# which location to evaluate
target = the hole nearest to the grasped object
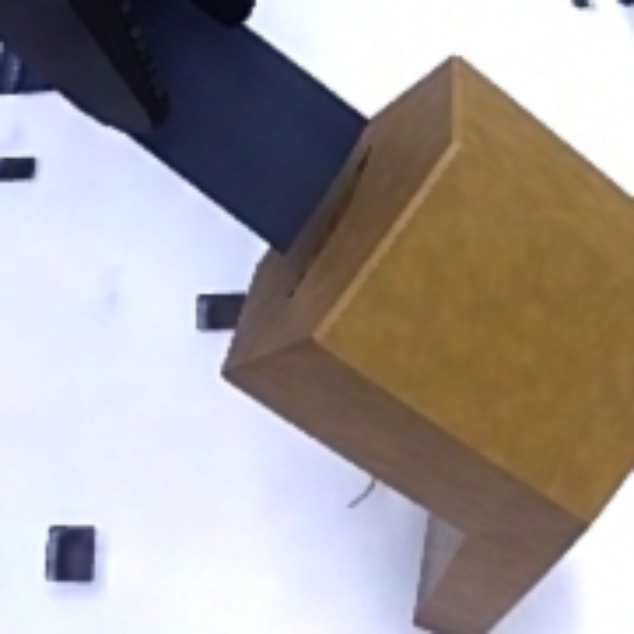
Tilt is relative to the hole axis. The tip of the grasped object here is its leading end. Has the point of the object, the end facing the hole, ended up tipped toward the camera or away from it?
Toward the camera
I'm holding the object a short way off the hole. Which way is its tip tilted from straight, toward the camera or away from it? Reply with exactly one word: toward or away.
toward
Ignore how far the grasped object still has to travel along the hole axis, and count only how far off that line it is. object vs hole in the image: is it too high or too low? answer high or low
high
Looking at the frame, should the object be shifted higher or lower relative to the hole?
Lower
